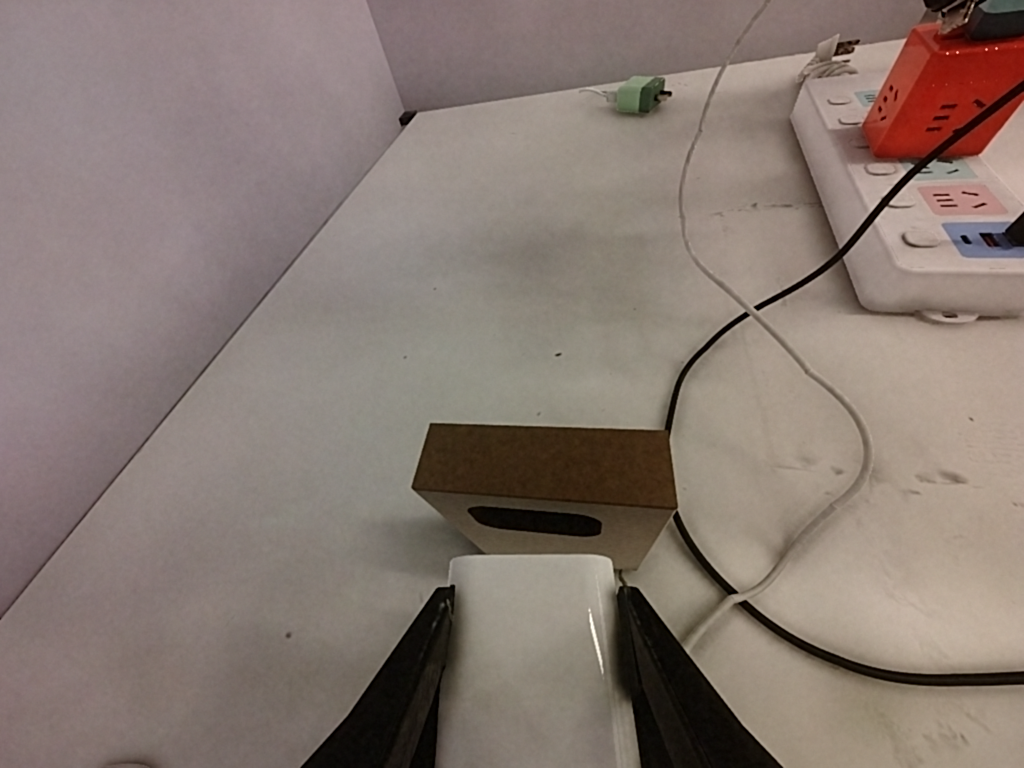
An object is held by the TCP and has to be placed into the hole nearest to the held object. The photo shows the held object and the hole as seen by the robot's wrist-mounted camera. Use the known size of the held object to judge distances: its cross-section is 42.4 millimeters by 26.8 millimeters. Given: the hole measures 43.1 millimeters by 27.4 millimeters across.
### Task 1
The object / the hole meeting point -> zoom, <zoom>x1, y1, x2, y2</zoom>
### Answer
<zoom>420, 378, 810, 768</zoom>
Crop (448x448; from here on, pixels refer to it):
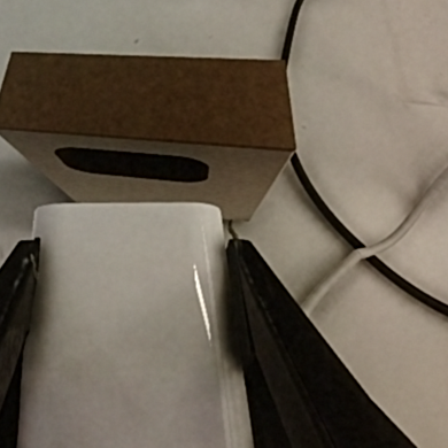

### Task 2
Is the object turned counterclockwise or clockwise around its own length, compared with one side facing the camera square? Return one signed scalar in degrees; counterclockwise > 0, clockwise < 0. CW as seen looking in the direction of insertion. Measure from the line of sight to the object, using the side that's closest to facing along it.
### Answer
3

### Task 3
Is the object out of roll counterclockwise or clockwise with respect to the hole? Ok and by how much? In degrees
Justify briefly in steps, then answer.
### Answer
Across its leading end, its midline runs from (40, 216) to (217, 215)
Matched to the hole, that would run from (42, 217) to (217, 213)
So it's rolled about 4° clockwise
Final answer: Clockwise, 4°

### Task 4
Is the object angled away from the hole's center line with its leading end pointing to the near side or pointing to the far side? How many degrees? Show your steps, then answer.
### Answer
Leading end at (127, 215)
30 mm back along its center line: (130, 384)
If it were straight, that would be at (112, 381)
The difference has a component of 1.3 px to the near side
At about 0.89 px/mm, that's 1.3 / 0.89 = 1.5 mm
Its tail end leans asin(1.5 / 30) = 3° that way, so its leading end points to the far side
Final answer: Far side, 3°

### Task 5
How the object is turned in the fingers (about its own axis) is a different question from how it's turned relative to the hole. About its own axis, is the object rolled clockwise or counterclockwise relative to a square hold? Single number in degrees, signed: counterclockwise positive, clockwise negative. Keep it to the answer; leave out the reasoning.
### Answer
4

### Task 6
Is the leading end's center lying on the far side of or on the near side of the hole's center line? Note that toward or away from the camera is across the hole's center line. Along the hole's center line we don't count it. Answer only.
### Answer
Near side

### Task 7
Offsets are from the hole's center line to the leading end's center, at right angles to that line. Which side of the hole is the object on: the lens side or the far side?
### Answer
the lens side
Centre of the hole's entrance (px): (131, 165)
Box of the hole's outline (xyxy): [54, 147, 208, 181]
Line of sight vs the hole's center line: 76°
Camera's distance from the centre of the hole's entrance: 12.7 cm
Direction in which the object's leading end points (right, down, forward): [0.01, -0.79, 0.61]
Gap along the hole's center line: 14.9 mm
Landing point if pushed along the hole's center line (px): (133, 152)
